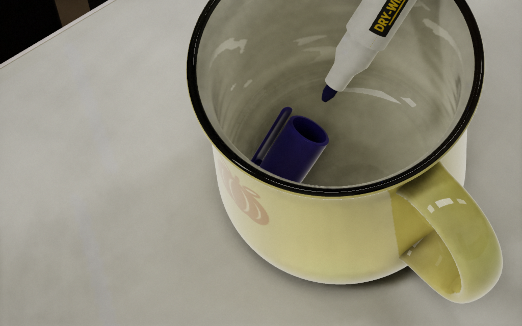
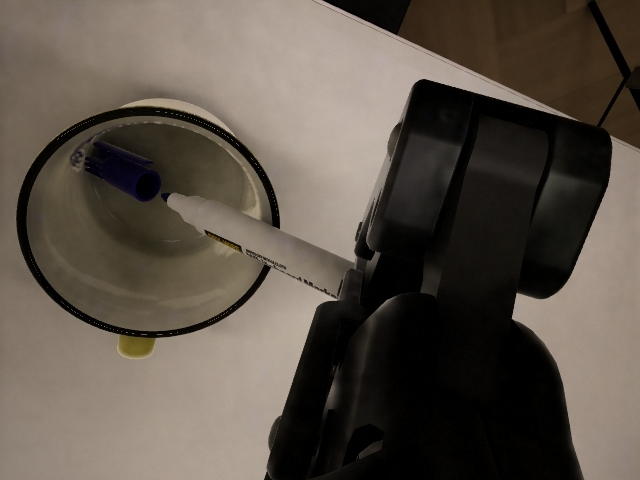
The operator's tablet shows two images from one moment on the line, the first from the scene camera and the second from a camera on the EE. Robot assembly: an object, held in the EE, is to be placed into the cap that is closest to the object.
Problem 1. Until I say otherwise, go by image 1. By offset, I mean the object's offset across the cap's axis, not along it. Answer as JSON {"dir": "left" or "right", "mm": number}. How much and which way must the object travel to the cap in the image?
{"dir": "right", "mm": 1.5}
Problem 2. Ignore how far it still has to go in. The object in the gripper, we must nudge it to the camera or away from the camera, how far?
Away from the camera, 2.2 mm.
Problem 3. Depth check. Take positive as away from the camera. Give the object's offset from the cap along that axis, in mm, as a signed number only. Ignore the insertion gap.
-2.2
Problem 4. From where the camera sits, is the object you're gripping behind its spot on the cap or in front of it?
In front
